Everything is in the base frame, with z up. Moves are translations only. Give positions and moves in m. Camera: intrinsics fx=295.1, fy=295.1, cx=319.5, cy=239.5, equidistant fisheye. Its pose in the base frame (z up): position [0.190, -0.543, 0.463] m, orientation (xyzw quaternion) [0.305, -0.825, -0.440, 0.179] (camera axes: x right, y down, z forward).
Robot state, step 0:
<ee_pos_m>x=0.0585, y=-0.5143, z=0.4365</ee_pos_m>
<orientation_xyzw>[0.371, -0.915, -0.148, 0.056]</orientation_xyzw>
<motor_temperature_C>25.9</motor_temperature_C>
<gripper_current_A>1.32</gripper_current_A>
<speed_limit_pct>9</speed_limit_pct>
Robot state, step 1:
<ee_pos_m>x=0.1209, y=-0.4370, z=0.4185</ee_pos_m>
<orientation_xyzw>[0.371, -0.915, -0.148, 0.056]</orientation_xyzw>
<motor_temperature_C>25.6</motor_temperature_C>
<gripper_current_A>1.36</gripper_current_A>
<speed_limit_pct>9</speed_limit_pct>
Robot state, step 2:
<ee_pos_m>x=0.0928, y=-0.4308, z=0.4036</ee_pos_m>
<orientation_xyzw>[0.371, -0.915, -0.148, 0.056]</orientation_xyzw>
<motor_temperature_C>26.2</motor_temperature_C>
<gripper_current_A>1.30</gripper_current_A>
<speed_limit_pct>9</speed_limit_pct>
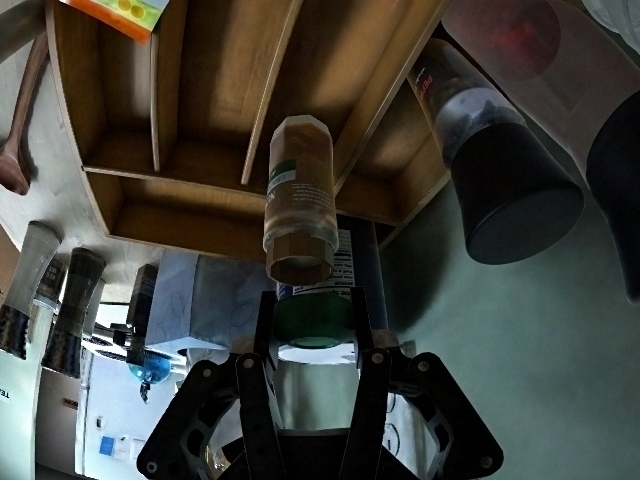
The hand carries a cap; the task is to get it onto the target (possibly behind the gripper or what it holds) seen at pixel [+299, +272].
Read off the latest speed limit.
9%
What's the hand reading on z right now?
0.4036
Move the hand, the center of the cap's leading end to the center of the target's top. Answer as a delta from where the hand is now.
x=0.0107, y=-0.0020, z=-0.0167
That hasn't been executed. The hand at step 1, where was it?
x=0.1209, y=-0.4370, z=0.4185
